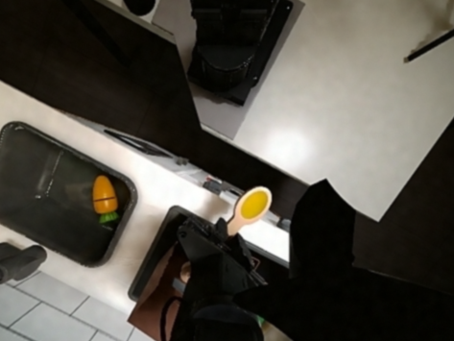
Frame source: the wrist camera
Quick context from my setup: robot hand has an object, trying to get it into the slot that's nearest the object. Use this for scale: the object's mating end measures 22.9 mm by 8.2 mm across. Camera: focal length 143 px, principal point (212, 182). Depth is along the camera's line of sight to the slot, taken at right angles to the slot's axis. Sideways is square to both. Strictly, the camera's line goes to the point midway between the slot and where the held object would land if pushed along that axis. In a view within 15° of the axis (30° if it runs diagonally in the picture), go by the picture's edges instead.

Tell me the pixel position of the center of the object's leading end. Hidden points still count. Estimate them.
(183, 278)
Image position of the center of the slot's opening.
(182, 288)
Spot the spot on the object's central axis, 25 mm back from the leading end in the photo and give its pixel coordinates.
(197, 264)
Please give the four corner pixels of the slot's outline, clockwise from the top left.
(174, 277), (191, 290), (190, 299), (172, 285)
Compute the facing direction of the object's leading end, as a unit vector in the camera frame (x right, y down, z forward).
[-0.67, 0.74, 0.02]
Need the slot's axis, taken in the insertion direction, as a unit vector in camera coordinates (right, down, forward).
[-0.65, 0.75, 0.11]
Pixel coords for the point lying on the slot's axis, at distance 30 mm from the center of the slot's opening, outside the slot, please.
(198, 270)
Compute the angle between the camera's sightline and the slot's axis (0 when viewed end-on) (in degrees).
50.4
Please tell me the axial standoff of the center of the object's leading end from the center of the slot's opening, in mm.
1.8
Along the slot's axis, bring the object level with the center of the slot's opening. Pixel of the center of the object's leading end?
(182, 279)
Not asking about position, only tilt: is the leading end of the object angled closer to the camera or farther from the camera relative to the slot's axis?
Closer
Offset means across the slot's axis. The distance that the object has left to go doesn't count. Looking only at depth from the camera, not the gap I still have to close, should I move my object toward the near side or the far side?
Toward the near side.
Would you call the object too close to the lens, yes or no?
No
